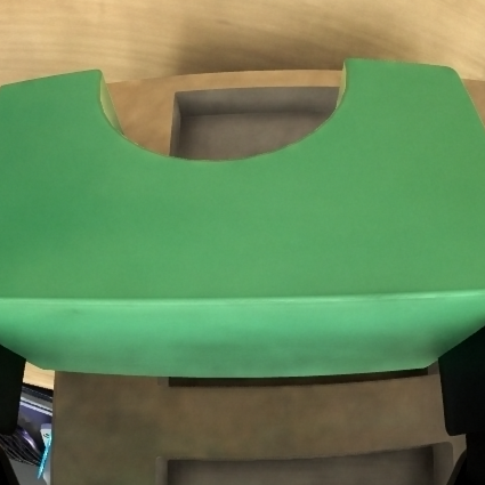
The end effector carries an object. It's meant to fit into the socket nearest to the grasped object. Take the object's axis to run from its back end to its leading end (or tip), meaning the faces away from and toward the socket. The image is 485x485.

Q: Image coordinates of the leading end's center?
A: (231, 280)

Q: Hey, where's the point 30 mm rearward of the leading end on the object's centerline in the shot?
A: (218, 188)

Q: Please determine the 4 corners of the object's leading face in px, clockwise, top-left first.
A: (71, 206), (399, 197), (430, 369), (41, 372)

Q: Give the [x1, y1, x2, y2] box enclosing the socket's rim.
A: [156, 234, 447, 387]

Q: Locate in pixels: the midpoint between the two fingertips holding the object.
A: (226, 165)

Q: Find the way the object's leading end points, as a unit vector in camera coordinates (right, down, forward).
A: [0.06, 0.45, 0.89]

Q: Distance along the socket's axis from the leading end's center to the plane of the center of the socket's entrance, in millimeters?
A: 29.5 mm

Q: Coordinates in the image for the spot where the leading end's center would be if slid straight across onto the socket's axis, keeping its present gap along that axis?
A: (318, 268)

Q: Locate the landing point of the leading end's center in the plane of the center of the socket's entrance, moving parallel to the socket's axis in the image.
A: (238, 317)

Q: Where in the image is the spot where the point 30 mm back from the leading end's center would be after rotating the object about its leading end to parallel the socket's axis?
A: (217, 205)

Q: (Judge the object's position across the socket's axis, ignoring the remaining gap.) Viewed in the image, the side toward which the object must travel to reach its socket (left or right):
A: Right

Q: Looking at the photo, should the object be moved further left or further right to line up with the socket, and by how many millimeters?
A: Further right, 17.1 mm

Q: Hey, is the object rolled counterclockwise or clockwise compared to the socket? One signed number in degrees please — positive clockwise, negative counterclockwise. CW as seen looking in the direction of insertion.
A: +1

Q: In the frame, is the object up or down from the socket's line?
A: It's down from the line in the frame.

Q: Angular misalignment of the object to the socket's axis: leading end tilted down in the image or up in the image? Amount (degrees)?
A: Down, 5°

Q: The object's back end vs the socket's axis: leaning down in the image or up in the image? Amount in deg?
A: Up, 5°
